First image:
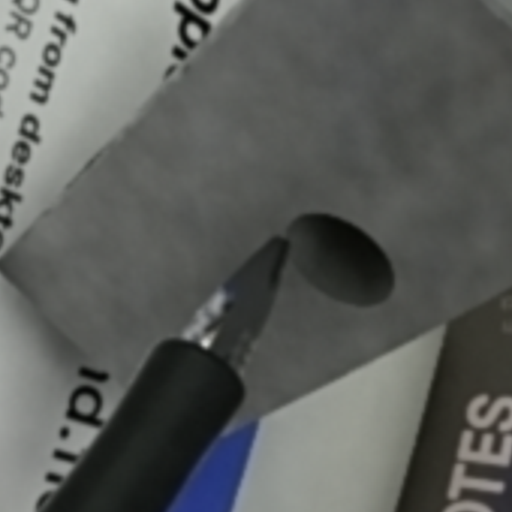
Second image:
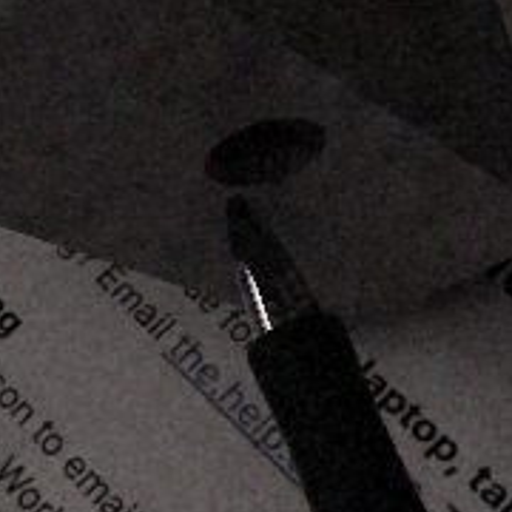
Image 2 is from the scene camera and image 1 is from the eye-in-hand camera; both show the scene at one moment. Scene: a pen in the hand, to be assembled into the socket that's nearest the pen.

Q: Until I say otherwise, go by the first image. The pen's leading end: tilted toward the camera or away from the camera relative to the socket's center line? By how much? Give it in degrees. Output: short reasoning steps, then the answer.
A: If it were straight, the pen would be seen about 55° from end-on
It's seen about 62° from end-on
Its tail end leans 62 - 55 = 7° away from the camera, so its leading end points toward the camera
Final answer: toward, 7°
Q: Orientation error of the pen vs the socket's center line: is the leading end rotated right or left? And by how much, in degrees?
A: left, 4°
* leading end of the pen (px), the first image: [282, 242]
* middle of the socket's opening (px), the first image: [339, 260]
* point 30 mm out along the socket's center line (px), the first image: [198, 453]
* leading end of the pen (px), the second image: [234, 199]
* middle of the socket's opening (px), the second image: [265, 153]
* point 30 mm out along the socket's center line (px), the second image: [329, 396]
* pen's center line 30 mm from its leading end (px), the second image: [332, 429]
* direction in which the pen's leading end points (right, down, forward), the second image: [-0.33, -0.89, 0.31]
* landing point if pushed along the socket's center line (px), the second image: [230, 183]
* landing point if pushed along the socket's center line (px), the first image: [292, 229]
